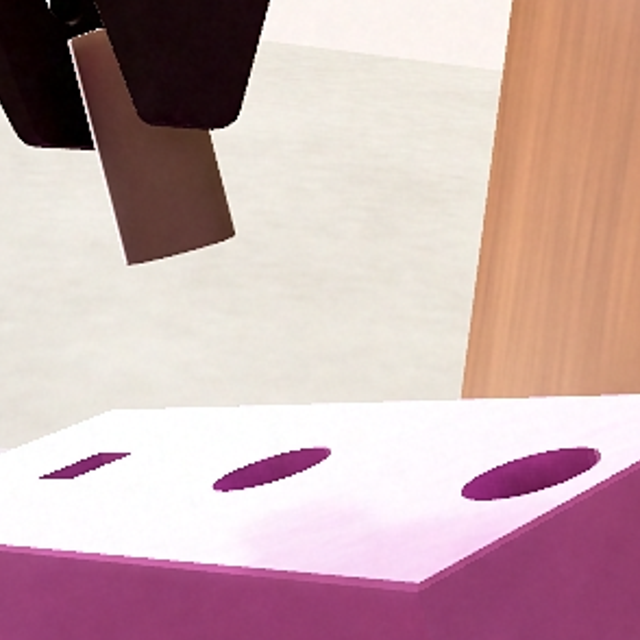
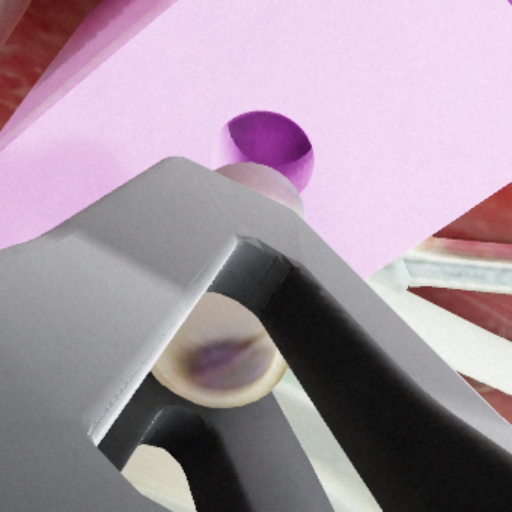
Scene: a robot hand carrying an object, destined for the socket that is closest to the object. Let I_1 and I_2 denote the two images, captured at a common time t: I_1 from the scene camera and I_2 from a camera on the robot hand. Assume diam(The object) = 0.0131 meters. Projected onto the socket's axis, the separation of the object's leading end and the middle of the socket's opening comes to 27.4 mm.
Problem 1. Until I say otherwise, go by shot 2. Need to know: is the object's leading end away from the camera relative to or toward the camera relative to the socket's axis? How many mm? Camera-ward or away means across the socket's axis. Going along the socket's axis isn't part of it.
Toward, 4 mm
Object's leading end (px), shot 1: (181, 250)
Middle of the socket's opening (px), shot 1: (272, 468)
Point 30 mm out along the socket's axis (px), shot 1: (206, 221)
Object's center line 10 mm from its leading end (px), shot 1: (160, 168)
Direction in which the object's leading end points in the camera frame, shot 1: [0.25, 0.97, 0.00]
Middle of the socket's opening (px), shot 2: (262, 159)
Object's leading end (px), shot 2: (246, 215)
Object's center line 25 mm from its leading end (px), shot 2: (217, 335)
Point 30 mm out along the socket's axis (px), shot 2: (233, 256)
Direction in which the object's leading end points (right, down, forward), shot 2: [0.08, -0.40, 0.91]
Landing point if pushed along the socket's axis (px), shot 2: (270, 134)
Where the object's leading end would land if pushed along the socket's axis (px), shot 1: (241, 475)
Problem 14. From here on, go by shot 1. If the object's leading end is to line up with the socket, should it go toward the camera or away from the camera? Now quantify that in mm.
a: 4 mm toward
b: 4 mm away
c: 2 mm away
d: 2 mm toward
d
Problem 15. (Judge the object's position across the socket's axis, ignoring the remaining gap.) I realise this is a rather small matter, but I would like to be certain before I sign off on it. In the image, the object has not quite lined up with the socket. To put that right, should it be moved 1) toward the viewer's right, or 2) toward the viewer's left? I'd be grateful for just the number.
1
